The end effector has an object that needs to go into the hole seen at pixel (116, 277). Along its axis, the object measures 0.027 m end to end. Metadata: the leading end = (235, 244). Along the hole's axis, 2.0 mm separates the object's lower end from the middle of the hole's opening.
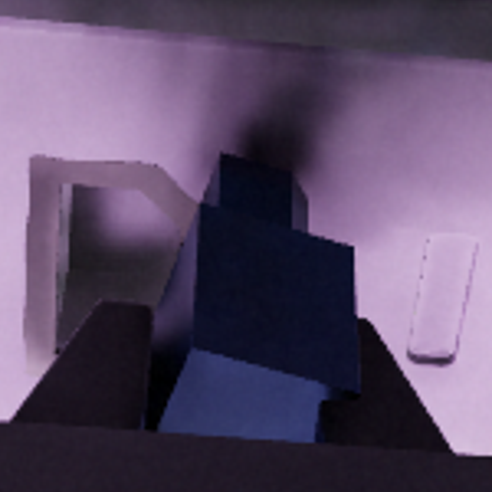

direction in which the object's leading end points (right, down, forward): [0.02, -0.59, 0.81]
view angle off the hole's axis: 39 degrees
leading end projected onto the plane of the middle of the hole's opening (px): (236, 229)
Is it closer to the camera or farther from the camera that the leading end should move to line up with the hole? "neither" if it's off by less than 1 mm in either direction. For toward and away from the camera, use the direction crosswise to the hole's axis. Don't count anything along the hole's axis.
farther
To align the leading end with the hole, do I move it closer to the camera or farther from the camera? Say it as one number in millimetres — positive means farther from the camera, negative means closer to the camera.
6
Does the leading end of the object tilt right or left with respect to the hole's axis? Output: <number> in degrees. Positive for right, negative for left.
-1
